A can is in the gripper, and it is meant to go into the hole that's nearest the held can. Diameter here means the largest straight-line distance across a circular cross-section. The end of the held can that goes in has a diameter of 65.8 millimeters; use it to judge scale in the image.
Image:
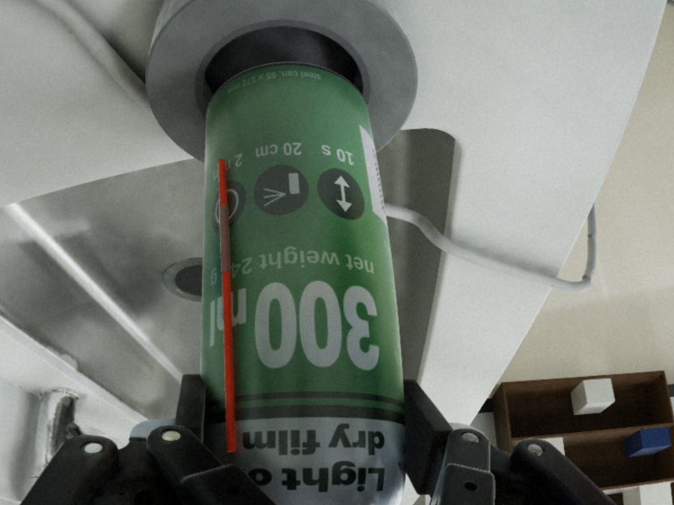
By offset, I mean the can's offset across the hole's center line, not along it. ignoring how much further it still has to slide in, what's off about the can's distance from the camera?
it's too far
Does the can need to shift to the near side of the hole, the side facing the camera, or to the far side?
near
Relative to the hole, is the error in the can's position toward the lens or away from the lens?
Away from the lens
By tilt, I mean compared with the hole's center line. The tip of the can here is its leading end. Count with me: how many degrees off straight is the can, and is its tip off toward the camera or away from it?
8 degrees, toward the camera.
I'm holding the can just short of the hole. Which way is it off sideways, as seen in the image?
Right.
